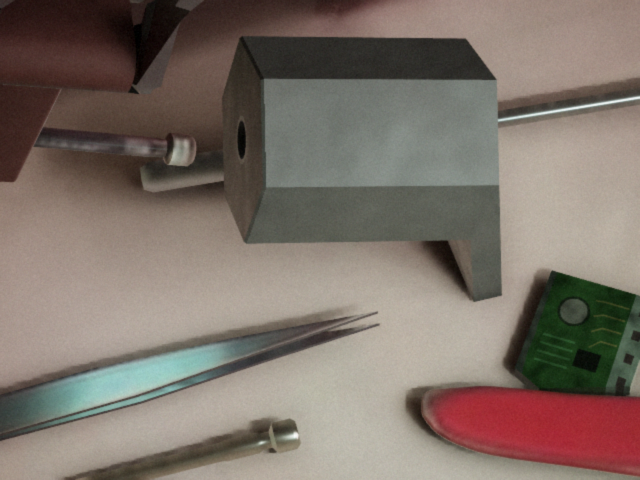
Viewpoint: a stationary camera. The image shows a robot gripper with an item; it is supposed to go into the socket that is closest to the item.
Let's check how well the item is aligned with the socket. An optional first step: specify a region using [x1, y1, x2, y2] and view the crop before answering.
[0, 10, 280, 290]
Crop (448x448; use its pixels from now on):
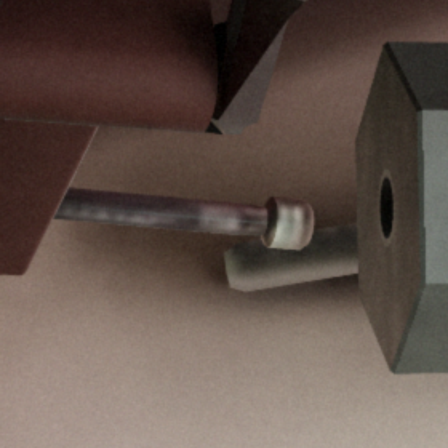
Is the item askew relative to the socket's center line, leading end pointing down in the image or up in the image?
Down
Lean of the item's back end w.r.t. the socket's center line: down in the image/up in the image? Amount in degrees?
Up, 5.1°
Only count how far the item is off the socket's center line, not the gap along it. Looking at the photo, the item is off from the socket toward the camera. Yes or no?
Yes
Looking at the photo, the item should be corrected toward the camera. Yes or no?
No
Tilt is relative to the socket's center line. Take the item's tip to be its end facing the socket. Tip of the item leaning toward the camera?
No
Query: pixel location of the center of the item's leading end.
(307, 225)
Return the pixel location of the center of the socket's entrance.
(386, 207)
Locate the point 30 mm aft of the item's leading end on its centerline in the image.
(73, 204)
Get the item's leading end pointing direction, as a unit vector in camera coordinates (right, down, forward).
[0.92, 0.07, 0.39]
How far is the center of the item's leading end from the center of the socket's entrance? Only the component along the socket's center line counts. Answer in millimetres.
10.5 mm
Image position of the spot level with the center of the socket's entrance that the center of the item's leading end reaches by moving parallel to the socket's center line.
(389, 224)
